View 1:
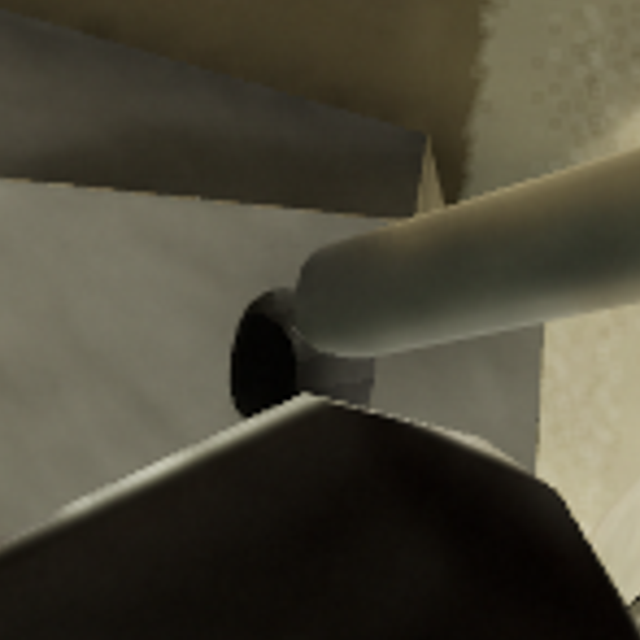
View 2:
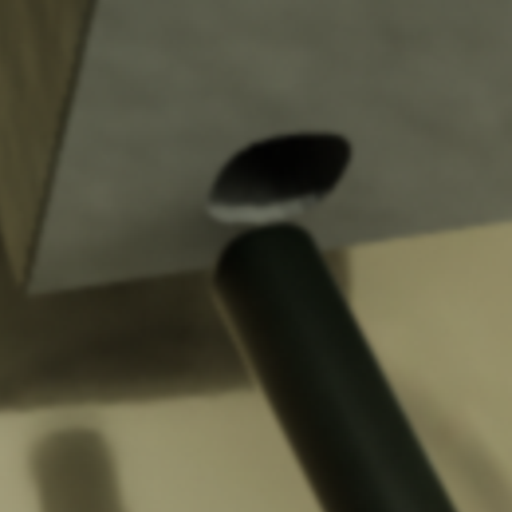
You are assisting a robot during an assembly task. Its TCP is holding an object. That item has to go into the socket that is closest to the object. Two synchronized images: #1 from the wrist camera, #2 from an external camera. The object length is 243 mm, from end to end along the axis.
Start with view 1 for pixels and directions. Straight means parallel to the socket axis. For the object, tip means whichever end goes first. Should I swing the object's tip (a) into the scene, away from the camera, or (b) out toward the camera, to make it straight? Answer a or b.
b

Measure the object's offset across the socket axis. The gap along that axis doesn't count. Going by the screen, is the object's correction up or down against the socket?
The correction is down on the screen.

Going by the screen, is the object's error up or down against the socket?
The error is up on the screen.

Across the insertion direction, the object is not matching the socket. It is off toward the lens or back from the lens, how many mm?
Back from the lens, 2.9 mm.

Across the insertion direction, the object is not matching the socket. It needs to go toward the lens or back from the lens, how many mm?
Toward the lens, 2.9 mm.
